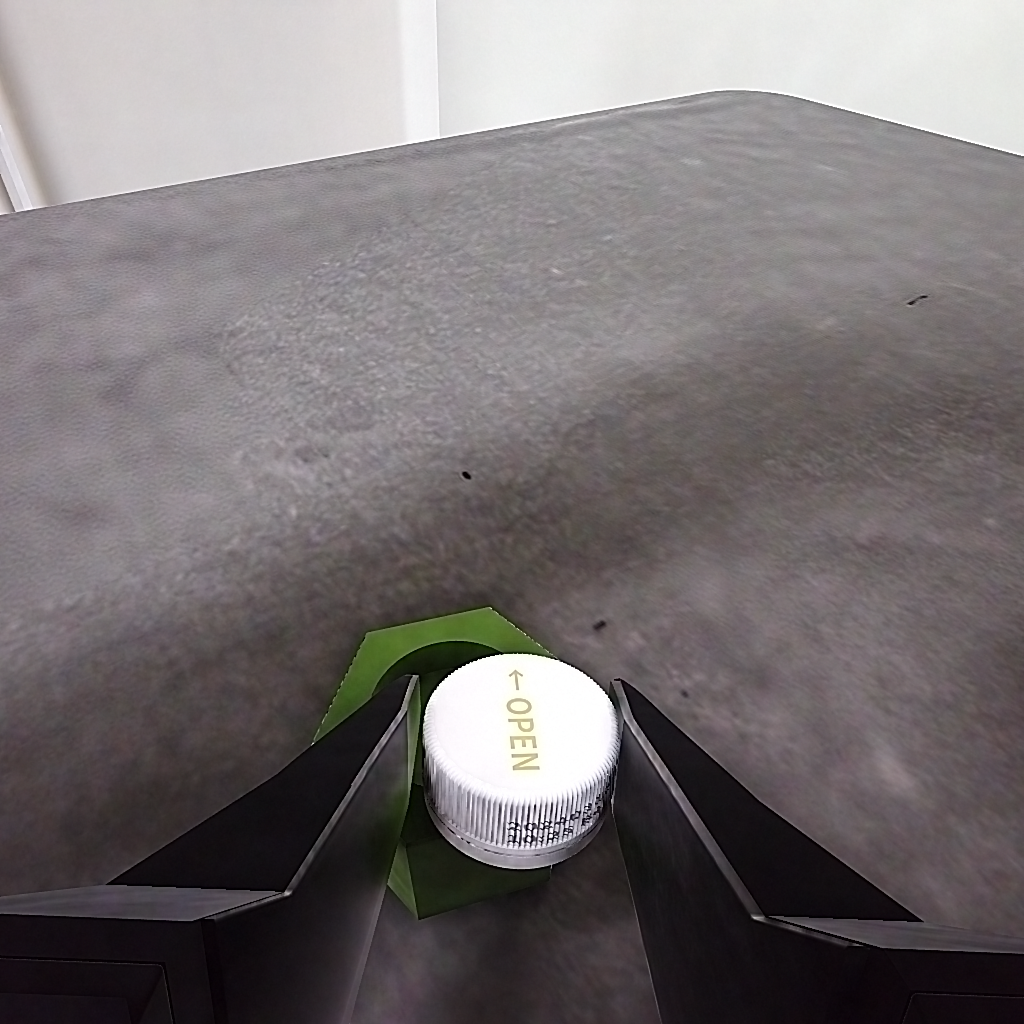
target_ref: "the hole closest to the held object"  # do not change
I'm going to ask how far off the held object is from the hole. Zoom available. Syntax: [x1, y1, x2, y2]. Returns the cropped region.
[280, 464, 840, 1024]
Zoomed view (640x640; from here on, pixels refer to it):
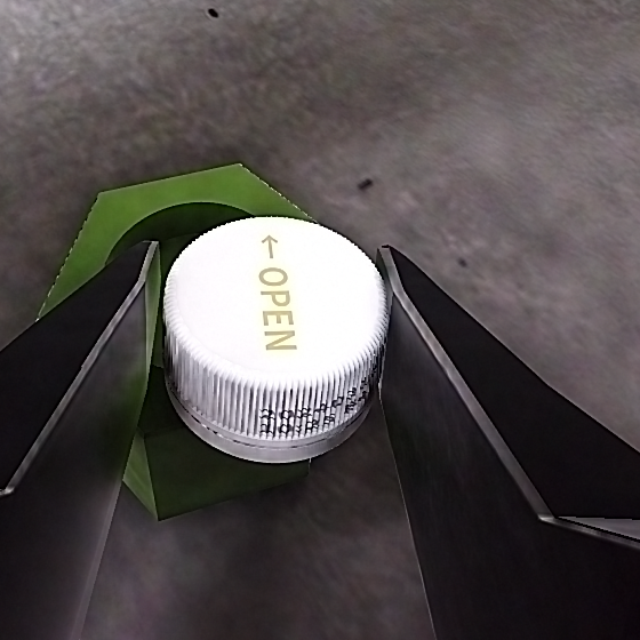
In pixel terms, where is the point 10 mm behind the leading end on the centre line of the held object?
(275, 315)
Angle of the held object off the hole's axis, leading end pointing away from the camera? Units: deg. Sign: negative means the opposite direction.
-11
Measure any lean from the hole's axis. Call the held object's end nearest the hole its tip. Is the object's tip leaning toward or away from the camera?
It's leaning toward the camera.
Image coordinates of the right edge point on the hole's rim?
(294, 277)
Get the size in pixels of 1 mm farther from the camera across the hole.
5.4
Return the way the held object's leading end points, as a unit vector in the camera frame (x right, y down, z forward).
[-0.06, 0.86, 0.51]
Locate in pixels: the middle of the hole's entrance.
(198, 279)
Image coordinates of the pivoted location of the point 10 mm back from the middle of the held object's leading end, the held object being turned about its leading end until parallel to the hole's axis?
(272, 328)
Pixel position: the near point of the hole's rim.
(196, 372)
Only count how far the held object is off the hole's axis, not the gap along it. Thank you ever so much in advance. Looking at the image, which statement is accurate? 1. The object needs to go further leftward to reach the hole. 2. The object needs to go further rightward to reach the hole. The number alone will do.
1
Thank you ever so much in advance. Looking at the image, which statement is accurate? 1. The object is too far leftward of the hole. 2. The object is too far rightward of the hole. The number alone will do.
2
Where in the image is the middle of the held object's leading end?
(270, 365)
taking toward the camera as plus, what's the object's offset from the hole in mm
+17.9 mm
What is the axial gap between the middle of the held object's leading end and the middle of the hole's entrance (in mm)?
5.7
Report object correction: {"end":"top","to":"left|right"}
{"end":"top","to":"left"}
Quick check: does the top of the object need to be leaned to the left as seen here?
Yes.
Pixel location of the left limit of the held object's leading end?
(164, 365)
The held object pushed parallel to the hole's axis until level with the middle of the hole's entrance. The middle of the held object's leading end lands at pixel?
(269, 384)
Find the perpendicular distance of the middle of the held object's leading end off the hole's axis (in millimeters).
20.9
